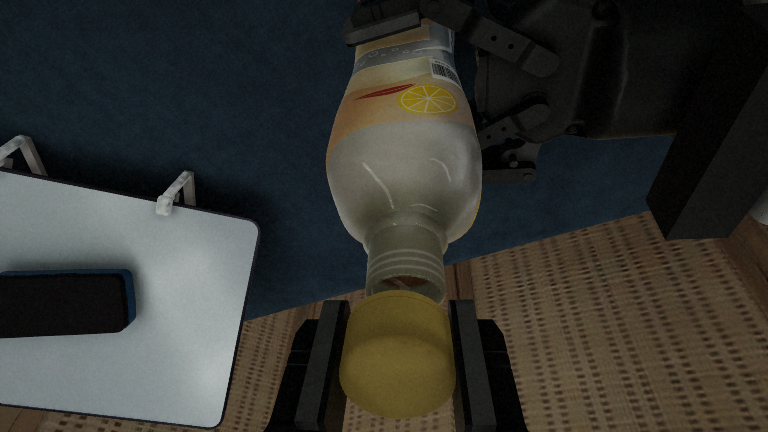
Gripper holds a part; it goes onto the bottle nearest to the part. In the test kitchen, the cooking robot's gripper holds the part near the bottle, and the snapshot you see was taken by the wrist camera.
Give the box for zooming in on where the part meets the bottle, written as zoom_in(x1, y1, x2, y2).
zoom_in(340, 192, 580, 432)
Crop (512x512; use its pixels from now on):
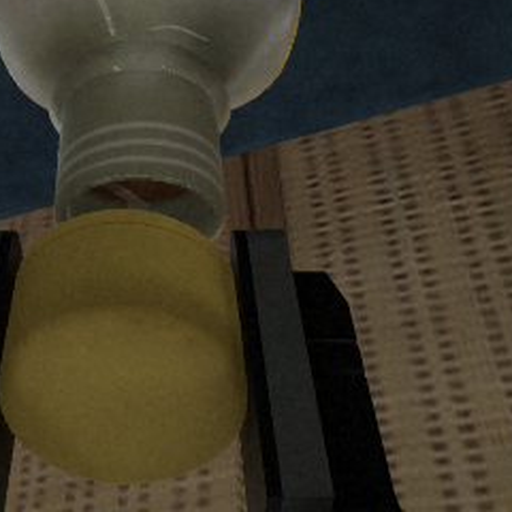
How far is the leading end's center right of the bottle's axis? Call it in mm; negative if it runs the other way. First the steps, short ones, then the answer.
Leading end at [125, 295], bottle at [139, 221]
Gap along the axis ≈ 12.9 mm
Pushed straight on, it lands at [127, 215]
Its miss has a component of 12.2 px left
Scale that way ≈ 6.69 px/mm
Offset = 12.2 / 6.69 = 1.8 mm
=> -1.8
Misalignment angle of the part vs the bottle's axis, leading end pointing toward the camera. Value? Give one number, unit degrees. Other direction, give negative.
-19
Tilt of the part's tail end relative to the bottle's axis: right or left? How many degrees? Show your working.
Leading end at [125, 295]
10 mm back along its center line: [123, 351]
If it were straight, that would be at [124, 366]
The difference has a component of 0.8 px left
At about 7.73 px/mm, that's 0.8 / 7.73 = 0.1 mm
Its tail end leans asin(0.1 / 10) = 1° that way, so its leading end points right
=> Left, 1°
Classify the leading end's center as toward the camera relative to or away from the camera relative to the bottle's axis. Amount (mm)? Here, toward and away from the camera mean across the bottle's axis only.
Toward, 1.8 mm
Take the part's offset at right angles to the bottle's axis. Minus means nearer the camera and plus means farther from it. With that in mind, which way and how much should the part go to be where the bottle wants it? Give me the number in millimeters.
+1.8 mm
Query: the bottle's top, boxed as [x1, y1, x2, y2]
[53, 173, 225, 264]
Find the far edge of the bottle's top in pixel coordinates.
[138, 264]
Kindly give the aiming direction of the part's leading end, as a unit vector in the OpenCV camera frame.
[0.06, -0.47, 0.88]
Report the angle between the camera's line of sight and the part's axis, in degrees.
44°
